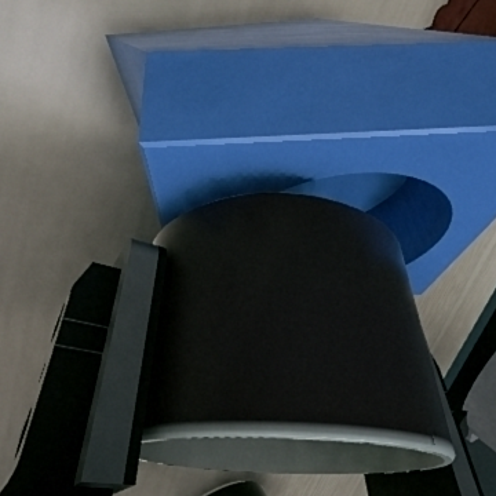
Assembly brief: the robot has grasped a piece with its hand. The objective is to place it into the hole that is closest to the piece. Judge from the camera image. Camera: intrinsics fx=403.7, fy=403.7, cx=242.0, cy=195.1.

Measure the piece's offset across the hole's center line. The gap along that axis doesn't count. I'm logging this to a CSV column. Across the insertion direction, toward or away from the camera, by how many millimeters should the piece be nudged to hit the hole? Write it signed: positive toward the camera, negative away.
-12

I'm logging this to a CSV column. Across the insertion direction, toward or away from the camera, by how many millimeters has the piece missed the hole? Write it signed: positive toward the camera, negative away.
12

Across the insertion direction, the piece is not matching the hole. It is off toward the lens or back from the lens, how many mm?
Toward the lens, 12 mm.

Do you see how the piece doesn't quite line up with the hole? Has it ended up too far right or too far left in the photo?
It's ended up too far left.

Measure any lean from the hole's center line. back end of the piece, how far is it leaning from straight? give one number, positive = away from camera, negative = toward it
-3°

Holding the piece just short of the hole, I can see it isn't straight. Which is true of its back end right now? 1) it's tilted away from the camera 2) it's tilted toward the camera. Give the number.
2

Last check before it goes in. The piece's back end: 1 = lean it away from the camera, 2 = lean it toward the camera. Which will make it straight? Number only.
1

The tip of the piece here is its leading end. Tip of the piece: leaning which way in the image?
Right

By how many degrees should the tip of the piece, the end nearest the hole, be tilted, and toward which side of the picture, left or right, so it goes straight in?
6° to the left

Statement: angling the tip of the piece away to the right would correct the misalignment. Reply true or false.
false
